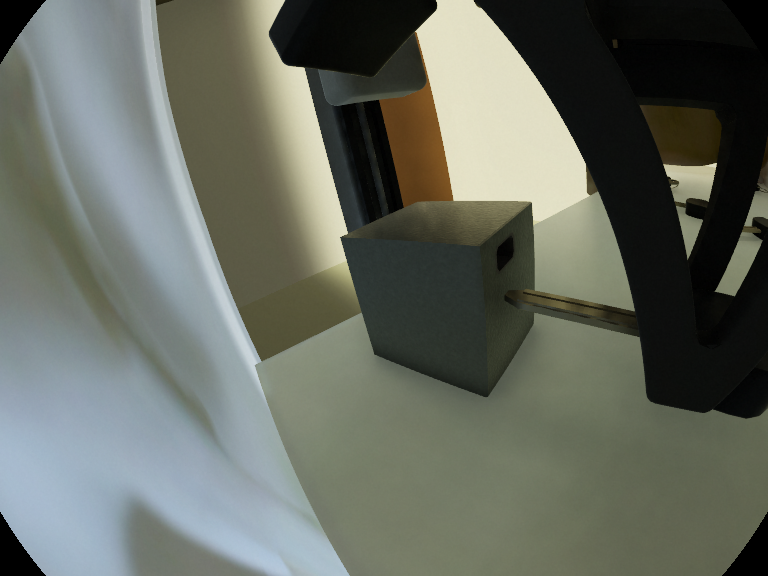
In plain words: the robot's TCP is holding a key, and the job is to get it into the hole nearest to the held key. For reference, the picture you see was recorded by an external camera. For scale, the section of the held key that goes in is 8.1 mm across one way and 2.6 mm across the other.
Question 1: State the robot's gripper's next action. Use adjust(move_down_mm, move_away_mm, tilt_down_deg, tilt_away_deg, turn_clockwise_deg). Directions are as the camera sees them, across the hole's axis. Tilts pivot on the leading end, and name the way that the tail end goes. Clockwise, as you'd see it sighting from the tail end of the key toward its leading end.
adjust(-10.8, 0.2, -2, -1, -4)
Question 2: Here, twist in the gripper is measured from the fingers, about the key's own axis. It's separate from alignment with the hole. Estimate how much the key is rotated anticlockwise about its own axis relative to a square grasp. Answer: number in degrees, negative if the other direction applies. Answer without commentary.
+4
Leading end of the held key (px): [506, 295]
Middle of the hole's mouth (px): [505, 252]
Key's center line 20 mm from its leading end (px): [582, 311]
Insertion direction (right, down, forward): [-0.72, -0.15, 0.68]
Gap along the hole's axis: 1.8 mm
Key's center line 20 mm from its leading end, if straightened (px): [582, 309]
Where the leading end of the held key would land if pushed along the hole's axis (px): [500, 294]
